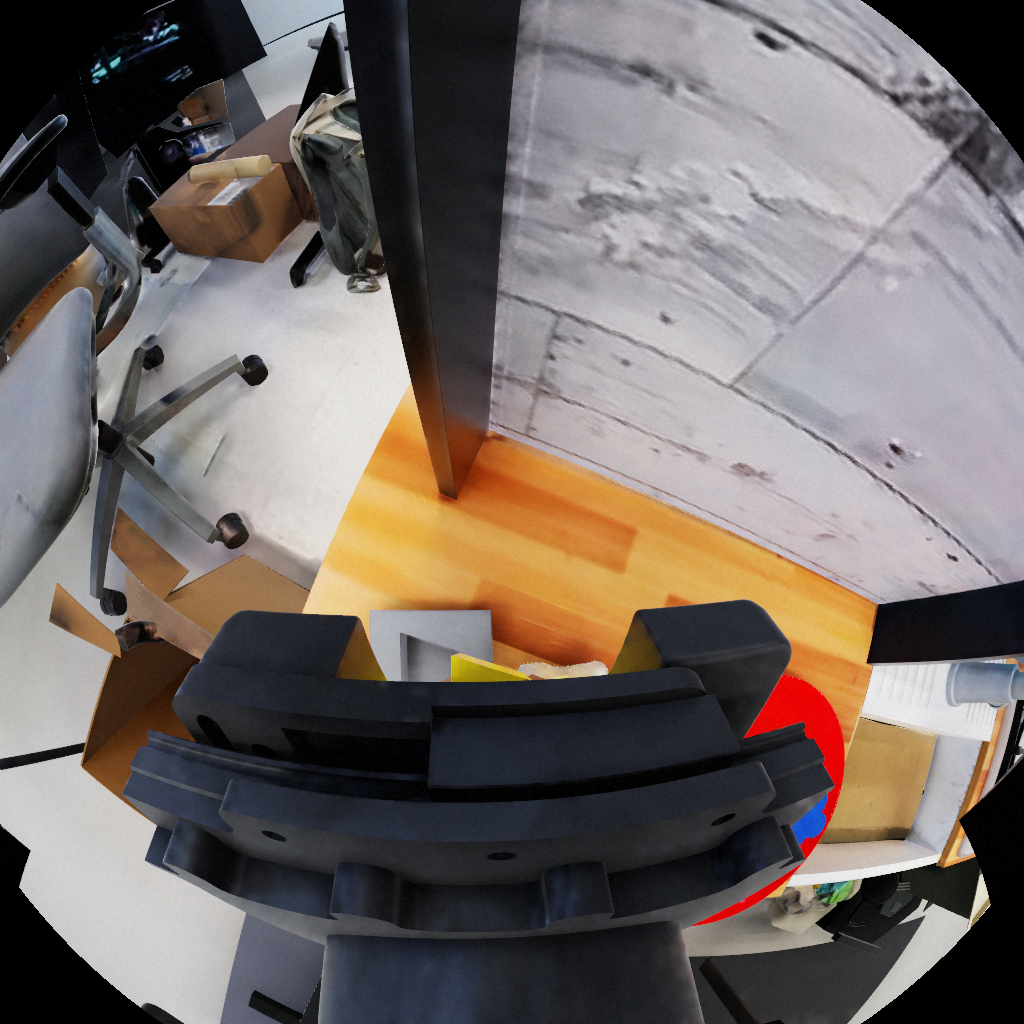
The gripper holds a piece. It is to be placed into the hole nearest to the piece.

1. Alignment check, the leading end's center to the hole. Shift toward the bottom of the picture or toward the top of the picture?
Up

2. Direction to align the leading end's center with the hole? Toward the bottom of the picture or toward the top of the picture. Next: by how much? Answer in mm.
Up, 5 mm

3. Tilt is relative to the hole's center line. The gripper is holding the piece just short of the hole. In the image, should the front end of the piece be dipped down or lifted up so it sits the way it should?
up

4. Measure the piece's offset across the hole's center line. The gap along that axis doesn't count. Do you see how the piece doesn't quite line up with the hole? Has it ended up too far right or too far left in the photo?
It's ended up too far right.

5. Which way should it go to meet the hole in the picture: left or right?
Left

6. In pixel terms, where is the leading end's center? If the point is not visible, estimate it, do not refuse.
(492, 707)

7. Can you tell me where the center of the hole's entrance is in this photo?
(432, 684)

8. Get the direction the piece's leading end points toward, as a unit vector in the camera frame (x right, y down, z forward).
[-0.05, 0.30, 0.95]

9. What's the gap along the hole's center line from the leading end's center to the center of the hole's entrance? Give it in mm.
Unclear from nearly end-on: roughly 19 to 41 mm. A side view would help.

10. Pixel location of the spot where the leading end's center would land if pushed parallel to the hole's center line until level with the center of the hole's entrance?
(491, 694)

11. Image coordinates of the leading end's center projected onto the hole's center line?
(424, 695)
